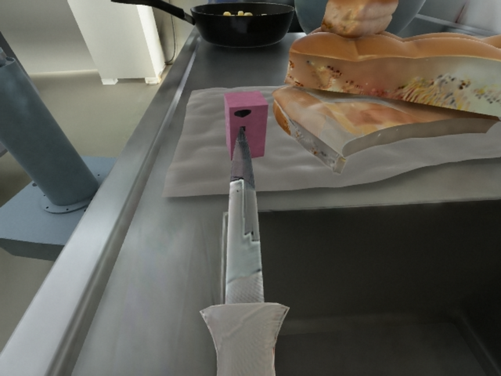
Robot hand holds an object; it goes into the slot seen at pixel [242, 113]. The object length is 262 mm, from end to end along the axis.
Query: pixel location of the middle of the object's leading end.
[241, 128]
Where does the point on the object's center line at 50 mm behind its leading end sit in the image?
[242, 169]
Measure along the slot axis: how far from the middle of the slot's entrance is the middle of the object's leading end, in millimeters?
18.5 mm
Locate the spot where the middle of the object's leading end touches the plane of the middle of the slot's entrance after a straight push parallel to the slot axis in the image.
[237, 118]
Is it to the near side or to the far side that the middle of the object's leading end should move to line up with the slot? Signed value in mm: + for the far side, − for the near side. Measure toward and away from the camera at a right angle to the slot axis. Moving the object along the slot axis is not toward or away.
-2.0
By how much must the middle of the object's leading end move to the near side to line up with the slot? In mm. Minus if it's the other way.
2.0
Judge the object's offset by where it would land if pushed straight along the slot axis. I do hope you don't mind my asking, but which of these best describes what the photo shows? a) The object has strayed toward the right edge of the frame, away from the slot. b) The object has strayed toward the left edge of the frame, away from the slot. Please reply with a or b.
b
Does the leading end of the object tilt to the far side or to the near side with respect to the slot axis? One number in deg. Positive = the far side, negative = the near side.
-3
